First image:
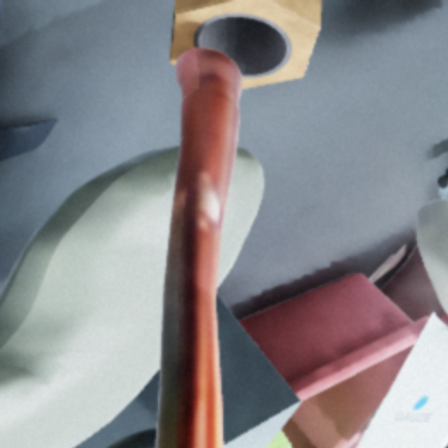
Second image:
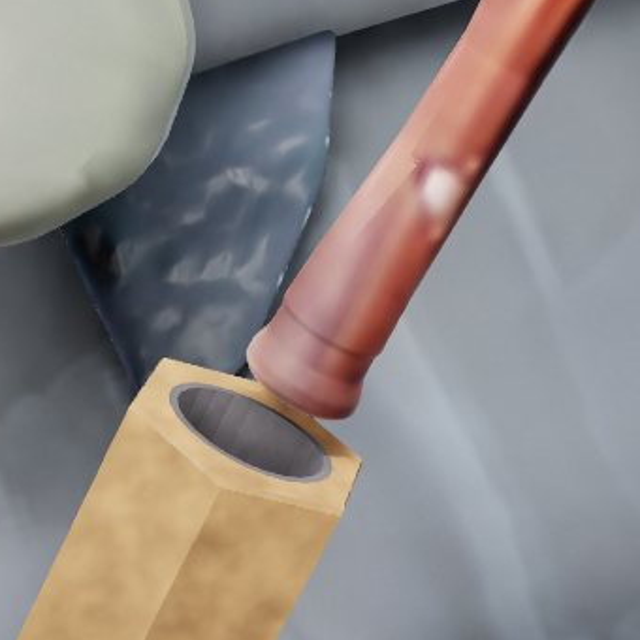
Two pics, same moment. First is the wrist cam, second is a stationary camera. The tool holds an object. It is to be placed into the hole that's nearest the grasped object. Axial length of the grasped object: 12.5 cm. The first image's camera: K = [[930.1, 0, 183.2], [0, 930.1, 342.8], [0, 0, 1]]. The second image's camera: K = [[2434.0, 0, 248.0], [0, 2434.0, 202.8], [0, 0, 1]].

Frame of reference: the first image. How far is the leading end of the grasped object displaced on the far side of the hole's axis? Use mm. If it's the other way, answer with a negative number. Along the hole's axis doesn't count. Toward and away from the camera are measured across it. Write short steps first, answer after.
The first image: leading end at x=208, y=66, hole at x=241, y=47
The second image: leading end at x=293, y=392, hole at x=250, y=431
Let g be the gap along the axis, d the offset away from the first image's camera, and s the offset to the right in the first image
s ≈ -4.8 mm
In the first image it looks 3.0 mm out along the axis: 0.82 g + 0.57 d + 0.01 s = 3.0
In the second image it looks 1.9 mm across the axis (right is positive): -0.9 d - 0.44 s = 1.9
Solving: g = 3.6 mm, d = 0.2 mm
Final answer: 0.2
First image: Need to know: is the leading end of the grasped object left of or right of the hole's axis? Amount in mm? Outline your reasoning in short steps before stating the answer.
Leading end at x=208, y=66, hole at x=241, y=47
Gap along the axis ≈ 3.6 mm
Pushed straight in, it lands at x=210, y=46
Its miss has a component of 31.5 px left
Scale that way ≈ 6.59 px/mm
Offset = 31.5 / 6.59 = 4.8 mm
Final answer: 4.8 mm left
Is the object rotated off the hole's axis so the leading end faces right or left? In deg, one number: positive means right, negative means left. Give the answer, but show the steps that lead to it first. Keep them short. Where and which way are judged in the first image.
Leading end at x=208, y=66
50 mm back along its center line: x=194, y=378
If it were straight, that would be at x=183, y=387
The difference has a component of 11.0 px right
At about 7.52 px/mm, that's 11.0 / 7.52 = 1.5 mm
Its back end leans asin(1.5 / 50) = 2° that way, so its leading end points left
Final answer: -2
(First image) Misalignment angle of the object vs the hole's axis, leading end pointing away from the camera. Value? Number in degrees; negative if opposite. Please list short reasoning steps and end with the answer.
If it were straight, the object would be seen about 56° from end-on
It's seen about 52° from end-on
Its back end leans 56 - 52 = 4° closer to the camera, so its leading end points farther from the camera
Final answer: 4
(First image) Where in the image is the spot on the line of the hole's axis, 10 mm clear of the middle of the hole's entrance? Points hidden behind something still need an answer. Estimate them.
x=238, y=105
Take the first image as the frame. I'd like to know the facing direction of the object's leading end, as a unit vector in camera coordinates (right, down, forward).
[0.05, -0.93, 0.37]
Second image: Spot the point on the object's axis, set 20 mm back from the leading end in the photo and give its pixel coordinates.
x=396, y=221
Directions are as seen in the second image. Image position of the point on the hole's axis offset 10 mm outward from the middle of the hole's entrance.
x=296, y=341
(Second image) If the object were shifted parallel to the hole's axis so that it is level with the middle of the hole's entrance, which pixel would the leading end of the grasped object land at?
x=277, y=423
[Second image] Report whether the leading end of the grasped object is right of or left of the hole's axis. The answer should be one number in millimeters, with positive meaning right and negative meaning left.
1.9
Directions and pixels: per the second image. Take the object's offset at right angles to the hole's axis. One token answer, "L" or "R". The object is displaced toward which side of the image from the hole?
R
